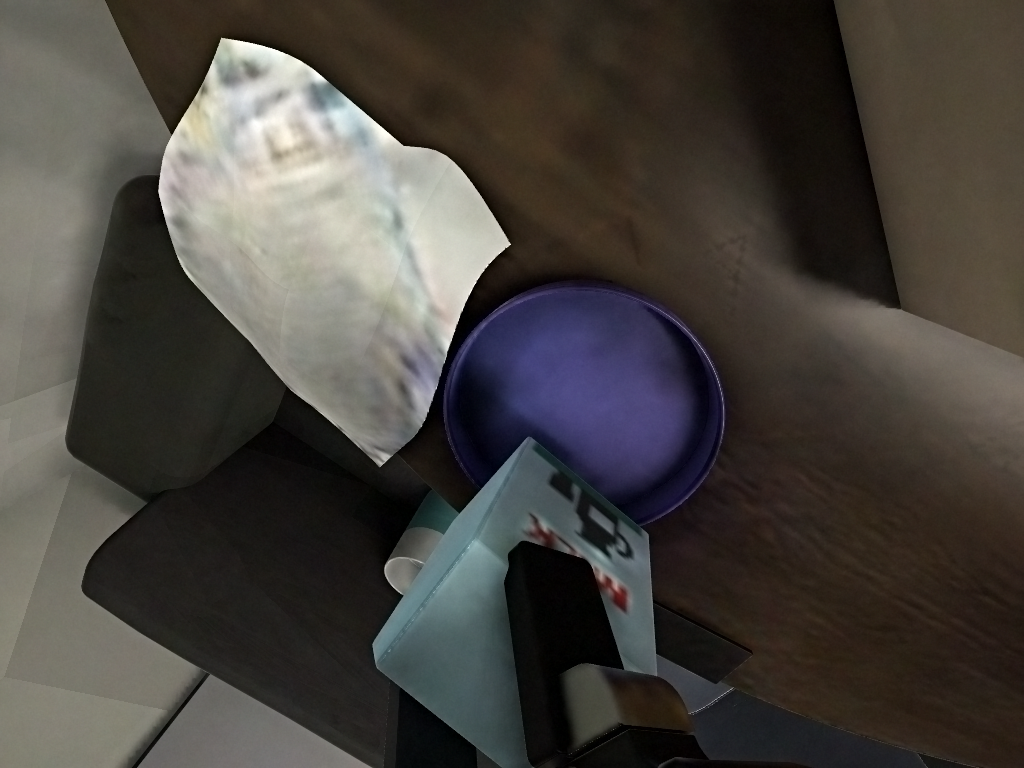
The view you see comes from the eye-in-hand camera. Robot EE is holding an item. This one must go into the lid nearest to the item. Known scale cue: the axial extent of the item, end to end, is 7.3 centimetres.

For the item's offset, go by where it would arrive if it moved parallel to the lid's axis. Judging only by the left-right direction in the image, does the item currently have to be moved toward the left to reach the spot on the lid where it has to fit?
No
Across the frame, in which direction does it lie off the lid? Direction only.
left
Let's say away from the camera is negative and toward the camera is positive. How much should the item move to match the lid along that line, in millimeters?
+34.2 mm
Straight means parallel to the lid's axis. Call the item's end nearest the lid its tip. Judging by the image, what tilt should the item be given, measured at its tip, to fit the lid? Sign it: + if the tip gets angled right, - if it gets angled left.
-5.7°
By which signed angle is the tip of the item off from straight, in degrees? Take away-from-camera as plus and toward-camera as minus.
+3.8°
